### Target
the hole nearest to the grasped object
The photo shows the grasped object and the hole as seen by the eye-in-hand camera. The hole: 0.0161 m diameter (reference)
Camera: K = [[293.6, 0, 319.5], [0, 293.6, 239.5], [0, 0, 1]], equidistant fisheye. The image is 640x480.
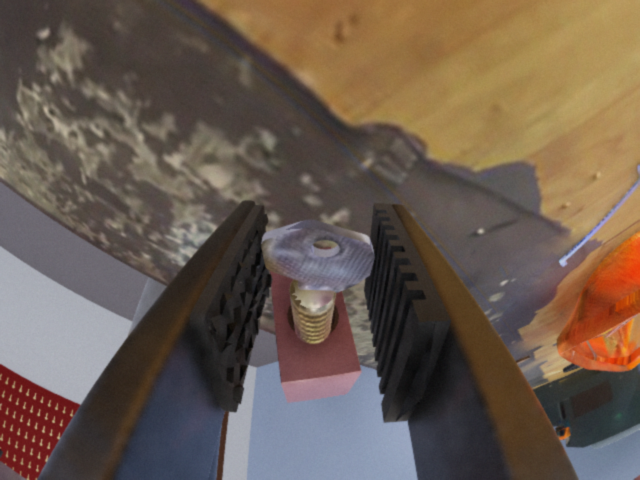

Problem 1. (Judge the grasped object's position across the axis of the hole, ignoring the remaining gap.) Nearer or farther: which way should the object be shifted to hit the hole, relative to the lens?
Farther
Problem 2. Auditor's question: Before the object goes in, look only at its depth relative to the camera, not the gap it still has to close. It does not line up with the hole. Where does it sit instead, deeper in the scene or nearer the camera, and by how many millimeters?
Nearer the camera, 6 mm
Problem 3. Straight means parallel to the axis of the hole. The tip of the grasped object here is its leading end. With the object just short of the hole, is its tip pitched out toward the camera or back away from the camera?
Back away from the camera
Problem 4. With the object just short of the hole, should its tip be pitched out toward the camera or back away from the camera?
Out toward the camera
